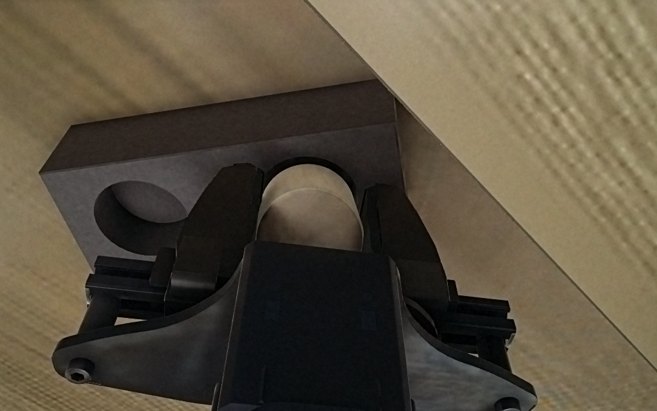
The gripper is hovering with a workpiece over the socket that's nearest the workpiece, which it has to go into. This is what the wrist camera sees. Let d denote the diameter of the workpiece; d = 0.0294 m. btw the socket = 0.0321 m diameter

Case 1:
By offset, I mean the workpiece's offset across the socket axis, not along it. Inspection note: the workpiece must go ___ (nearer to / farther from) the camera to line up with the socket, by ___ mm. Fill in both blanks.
Farther from, 1.7 mm

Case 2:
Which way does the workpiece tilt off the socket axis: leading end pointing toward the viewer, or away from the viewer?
away
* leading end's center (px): (307, 210)
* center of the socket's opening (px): (308, 198)
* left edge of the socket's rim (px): (258, 193)
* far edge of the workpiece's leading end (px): (303, 254)
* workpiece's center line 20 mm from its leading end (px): (308, 229)
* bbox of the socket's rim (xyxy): [258, 156, 357, 236]
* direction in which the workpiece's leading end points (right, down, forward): [-0.05, -0.27, 0.96]
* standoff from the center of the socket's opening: 8.2 mm
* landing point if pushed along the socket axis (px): (309, 194)
